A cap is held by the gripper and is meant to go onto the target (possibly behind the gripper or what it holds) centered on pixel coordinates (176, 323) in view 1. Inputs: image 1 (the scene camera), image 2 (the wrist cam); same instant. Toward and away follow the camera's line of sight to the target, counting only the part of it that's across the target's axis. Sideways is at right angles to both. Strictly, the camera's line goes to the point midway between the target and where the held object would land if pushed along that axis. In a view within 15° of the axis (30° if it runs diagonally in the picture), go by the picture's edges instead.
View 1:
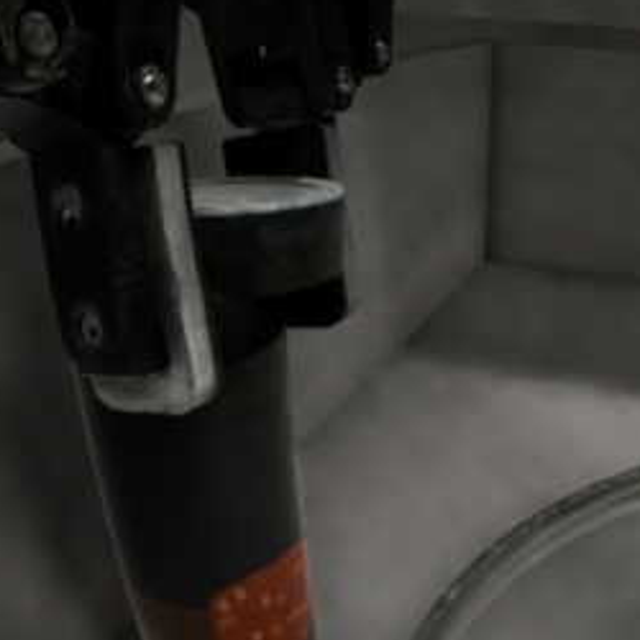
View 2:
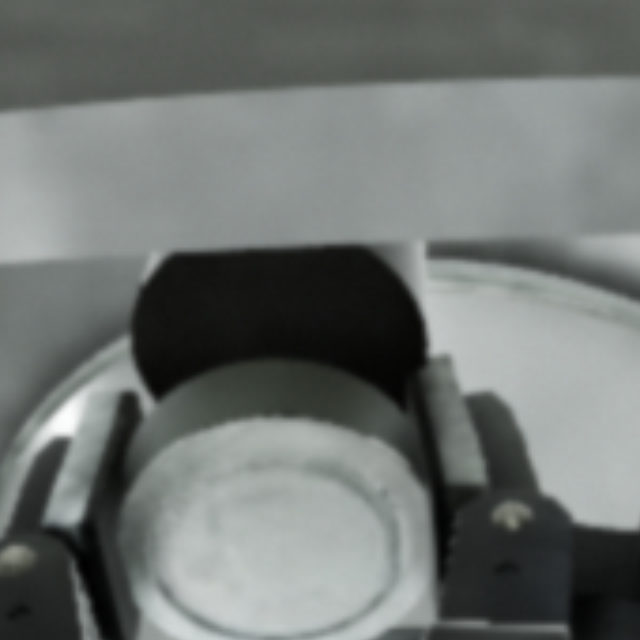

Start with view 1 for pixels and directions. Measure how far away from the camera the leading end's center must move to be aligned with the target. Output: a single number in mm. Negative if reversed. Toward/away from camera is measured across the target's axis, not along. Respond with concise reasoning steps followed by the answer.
View 1: leading end at (225, 269), target at (176, 323)
View 2: leading end at (274, 488), target at (278, 351)
Let g be the gap along the axis, d the offset away from view 1's camera, and s the offset to the right in view 1
s ≈ 9.6 mm
In view 1 it looks 7.9 mm out along the axis: 0.92 g + 0.4 d - 0.01 s = 7.9
In view 2 it looks 17.9 mm out along the axis: 0.6 g - 0.63 d + 0.49 s = 17.9
Solving: g = 12.6 mm, d = -9.0 mm
So: 9.0
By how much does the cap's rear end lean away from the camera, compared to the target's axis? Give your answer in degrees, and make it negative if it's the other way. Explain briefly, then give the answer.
If it were straight, the cap would be seen about 70° from end-on
It's seen about 78° from end-on
Its rear end leans 78 - 70 = 8° further from the camera, so its leading end points nearer to the camera
So: 8
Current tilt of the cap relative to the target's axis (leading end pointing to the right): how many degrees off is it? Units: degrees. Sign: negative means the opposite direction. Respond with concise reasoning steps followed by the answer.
Leading end at (225, 269)
10 mm back along its center line: (222, 208)
If it were straight, that would be at (221, 210)
The difference has a component of 0.8 px to the right
At about 6.1 px/mm, that's 0.8 / 6.1 = 0.1 mm
Its rear end leans asin(0.1 / 10) = 1° that way, so its leading end points to the left
So: -1
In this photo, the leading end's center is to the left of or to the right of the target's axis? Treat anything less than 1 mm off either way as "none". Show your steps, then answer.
Leading end at (225, 269), target at (176, 323)
Gap along the axis ≈ 12.7 mm
Pushed straight on, it lands at (232, 339)
Its miss has a component of 53.9 px to the right
Scale that way ≈ 5.62 px/mm
Offset = 53.9 / 5.62 = 9.6 mm
So: right
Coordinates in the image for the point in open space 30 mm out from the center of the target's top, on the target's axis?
(161, 157)
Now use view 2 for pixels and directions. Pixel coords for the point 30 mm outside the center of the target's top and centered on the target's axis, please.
(255, 512)
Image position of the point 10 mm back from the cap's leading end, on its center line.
(276, 538)
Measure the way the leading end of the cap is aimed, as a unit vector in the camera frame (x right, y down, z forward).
[-0.08, -0.54, 0.84]
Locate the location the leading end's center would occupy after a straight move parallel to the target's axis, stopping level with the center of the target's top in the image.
(282, 426)
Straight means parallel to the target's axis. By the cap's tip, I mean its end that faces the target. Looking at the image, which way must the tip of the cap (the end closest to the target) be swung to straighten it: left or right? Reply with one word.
right
